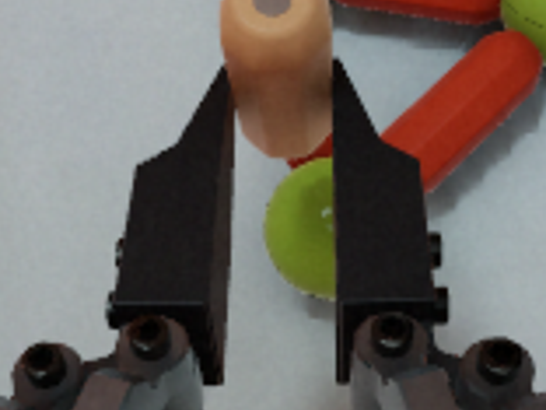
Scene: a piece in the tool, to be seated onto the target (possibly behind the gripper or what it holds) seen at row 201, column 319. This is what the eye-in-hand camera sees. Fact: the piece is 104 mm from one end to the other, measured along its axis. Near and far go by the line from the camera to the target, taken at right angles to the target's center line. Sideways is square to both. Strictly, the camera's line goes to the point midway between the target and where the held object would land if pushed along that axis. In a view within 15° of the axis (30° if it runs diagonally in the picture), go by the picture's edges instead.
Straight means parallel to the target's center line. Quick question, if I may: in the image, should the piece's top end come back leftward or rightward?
It should come back 8° leftward.
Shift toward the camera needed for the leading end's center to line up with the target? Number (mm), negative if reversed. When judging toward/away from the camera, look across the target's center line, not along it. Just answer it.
+8
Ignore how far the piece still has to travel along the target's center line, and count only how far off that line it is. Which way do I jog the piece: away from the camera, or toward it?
toward
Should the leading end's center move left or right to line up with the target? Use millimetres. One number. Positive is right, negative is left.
+2
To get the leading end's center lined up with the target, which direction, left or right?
Right
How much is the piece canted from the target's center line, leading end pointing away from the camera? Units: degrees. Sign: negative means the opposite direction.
+10
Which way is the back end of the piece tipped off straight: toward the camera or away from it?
The back end is tipped toward the camera.
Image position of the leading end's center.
[293, 173]
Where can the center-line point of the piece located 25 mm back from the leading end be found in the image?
[288, 130]
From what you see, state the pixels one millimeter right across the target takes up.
4.5
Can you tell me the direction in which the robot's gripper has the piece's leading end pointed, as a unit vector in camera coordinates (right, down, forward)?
[0.08, 0.47, 0.88]
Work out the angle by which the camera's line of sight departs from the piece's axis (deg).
20
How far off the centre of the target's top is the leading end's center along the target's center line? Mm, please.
3 mm
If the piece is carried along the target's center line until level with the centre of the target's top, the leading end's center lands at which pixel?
[296, 178]
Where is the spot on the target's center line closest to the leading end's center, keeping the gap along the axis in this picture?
[316, 196]
